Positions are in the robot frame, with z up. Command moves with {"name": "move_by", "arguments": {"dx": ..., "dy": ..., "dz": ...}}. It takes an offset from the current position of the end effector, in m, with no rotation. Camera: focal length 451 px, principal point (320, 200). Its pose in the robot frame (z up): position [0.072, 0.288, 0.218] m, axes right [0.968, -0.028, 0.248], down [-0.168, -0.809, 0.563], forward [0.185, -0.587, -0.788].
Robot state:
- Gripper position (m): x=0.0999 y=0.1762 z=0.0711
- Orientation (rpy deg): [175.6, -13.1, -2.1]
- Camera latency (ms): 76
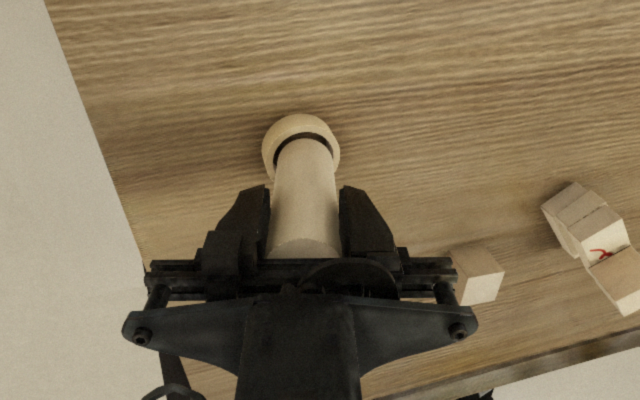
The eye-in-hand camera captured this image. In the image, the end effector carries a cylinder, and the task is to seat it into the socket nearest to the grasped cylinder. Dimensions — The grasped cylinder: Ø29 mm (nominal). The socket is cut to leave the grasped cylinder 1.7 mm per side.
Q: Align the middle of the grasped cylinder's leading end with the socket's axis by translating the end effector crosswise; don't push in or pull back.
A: {"name": "move_by", "arguments": {"dx": 0.0001, "dy": -0.0001, "dz": 0.0000}}
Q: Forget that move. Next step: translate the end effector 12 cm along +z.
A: {"name": "move_by", "arguments": {"dx": 0.0000, "dy": 0.0000, "dz": 0.1200}}
